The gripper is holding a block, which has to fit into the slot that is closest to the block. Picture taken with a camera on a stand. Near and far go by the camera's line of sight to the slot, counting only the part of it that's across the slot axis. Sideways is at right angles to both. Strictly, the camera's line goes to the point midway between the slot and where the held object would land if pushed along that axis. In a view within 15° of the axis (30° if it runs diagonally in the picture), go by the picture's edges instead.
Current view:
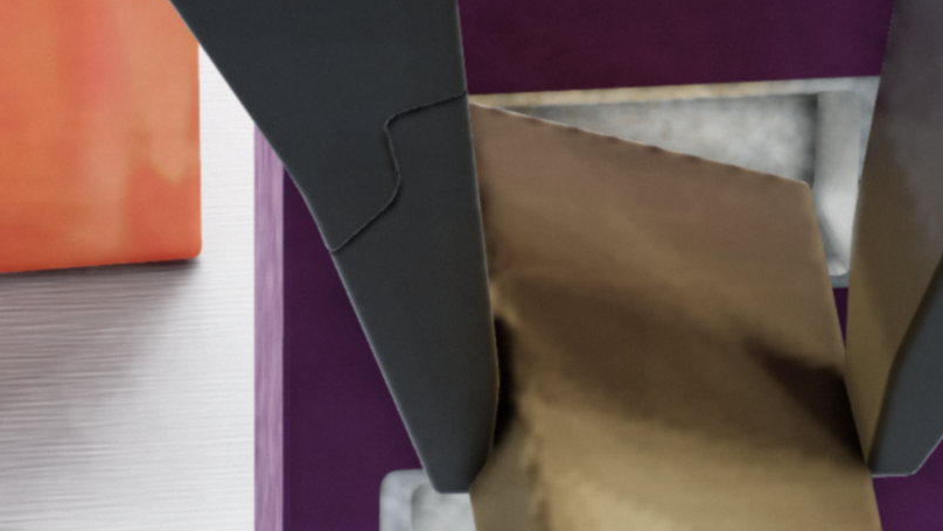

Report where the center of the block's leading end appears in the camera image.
(614, 190)
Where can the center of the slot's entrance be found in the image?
(637, 193)
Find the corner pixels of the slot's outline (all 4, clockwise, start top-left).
(414, 110), (862, 89), (853, 274), (412, 298)
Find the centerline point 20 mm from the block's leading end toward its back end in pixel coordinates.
(653, 342)
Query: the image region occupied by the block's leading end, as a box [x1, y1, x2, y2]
[412, 94, 813, 283]
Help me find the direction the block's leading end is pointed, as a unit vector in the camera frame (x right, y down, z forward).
[-0.15, -0.58, 0.80]
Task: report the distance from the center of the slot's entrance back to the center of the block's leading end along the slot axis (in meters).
0.0047
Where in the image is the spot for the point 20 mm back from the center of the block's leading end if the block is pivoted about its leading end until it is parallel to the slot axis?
(660, 295)
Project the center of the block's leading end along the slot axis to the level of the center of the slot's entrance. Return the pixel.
(604, 167)
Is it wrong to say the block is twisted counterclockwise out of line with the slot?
Yes
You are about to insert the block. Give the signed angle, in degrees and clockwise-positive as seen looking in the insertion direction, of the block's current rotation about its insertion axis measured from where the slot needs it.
+19°
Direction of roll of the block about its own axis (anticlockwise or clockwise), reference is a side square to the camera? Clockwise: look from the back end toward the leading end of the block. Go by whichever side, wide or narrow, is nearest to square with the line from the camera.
Clockwise
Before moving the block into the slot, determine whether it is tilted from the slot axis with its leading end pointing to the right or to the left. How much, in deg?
6° right
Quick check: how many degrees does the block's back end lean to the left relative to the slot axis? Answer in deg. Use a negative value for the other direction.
+6
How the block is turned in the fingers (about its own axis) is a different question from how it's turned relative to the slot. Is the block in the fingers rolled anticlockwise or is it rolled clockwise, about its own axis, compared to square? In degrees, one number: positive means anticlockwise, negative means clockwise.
-19
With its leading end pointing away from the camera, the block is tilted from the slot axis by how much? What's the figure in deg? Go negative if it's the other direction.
-11
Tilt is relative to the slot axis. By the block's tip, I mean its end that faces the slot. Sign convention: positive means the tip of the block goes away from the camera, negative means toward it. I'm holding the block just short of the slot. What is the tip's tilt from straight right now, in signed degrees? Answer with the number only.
-11
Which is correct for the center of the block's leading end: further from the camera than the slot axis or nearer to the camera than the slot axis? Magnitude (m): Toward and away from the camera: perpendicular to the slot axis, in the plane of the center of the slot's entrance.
0.0035 m nearer
